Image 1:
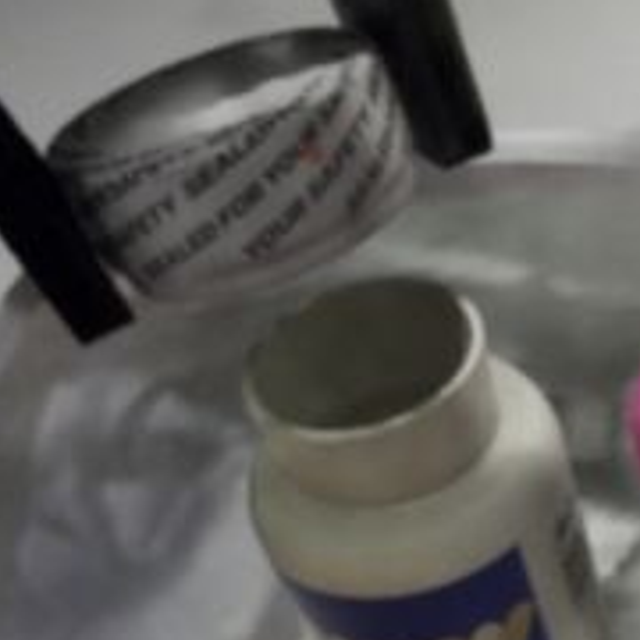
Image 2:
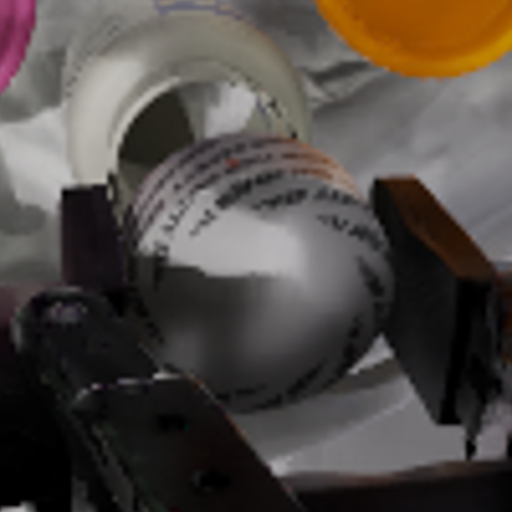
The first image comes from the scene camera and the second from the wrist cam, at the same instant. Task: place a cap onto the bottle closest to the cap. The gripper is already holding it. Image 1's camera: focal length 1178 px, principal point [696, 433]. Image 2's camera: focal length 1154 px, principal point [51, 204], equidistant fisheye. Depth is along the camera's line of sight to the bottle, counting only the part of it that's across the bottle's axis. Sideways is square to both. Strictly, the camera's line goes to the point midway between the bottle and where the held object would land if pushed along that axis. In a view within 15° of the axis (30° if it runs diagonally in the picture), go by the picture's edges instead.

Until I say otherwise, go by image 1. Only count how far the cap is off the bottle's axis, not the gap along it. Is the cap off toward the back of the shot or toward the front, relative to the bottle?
Toward the back
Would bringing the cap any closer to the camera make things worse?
No
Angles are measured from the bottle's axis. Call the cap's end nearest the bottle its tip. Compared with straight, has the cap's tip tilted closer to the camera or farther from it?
Closer to the camera.
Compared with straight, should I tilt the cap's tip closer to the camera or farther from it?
Farther from the camera.
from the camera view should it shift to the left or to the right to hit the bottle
to the right
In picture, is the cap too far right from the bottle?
No
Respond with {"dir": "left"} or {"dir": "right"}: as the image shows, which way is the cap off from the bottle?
{"dir": "left"}
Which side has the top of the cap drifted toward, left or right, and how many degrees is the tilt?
Left, 3°
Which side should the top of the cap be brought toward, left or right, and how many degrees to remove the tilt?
Right, 3°
